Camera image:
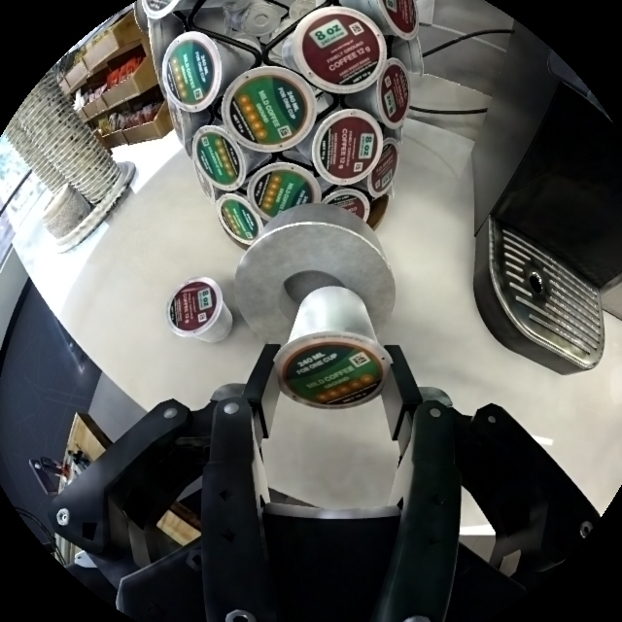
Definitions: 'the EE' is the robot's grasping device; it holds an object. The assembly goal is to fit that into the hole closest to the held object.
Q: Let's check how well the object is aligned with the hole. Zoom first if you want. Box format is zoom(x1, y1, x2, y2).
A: zoom(240, 240, 420, 420)
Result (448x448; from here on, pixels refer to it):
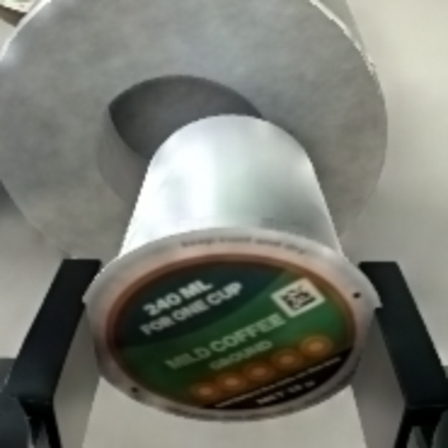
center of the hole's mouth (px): (182, 155)
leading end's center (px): (230, 182)
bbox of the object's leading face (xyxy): [150, 111, 311, 242]
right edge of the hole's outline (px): (273, 161)
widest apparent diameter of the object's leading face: 162 px
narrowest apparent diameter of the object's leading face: 130 px
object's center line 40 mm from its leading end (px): (230, 324)
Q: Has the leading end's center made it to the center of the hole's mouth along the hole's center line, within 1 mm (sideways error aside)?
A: no
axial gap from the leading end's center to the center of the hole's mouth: 8 mm
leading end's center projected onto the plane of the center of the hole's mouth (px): (231, 158)
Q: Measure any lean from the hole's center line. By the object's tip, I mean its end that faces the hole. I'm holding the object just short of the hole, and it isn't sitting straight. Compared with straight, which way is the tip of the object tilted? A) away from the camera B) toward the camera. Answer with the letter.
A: A
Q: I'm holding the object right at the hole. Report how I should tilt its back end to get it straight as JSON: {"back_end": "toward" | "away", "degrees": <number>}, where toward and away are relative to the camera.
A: {"back_end": "away", "degrees": 2}
